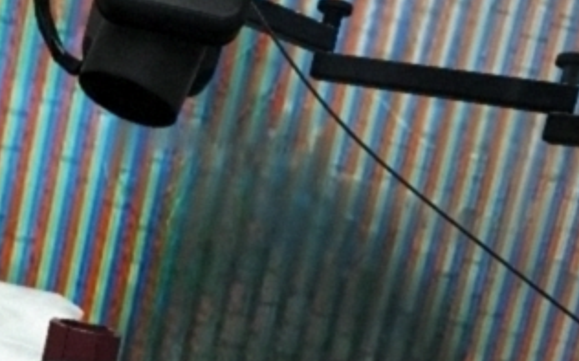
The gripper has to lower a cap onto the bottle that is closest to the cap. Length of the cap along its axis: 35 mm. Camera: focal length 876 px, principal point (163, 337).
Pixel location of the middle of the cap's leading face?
(126, 101)
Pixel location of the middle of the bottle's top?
(87, 327)
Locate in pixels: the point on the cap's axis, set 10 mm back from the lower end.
(150, 45)
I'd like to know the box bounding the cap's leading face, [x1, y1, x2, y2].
[77, 71, 176, 128]
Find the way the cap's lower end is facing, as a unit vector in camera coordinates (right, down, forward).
[-0.37, 0.92, -0.13]
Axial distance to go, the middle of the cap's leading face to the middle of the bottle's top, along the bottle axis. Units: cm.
3.66 cm
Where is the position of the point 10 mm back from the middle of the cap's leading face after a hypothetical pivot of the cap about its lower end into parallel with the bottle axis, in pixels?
(140, 37)
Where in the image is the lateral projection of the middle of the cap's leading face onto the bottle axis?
(135, 104)
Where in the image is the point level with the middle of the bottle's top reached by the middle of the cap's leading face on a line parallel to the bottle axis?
(78, 325)
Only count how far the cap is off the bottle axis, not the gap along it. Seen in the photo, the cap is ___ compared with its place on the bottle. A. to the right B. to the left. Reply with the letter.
B
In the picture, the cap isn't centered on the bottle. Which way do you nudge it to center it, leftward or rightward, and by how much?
Rightward, 1.5 mm
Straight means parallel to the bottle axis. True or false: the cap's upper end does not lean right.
false
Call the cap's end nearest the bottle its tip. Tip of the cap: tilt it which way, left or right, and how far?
10° to the right
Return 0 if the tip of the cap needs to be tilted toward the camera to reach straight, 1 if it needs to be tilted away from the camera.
1
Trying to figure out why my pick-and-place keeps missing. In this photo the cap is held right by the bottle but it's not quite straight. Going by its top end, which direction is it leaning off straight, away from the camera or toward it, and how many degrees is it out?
Away from the camera, 14°
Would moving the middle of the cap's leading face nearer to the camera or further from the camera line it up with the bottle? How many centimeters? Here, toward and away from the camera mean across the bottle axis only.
Unclear from this view: probably between 0.40 cm nearer and 0.60 cm further. I'd look again from closer, or from another side.
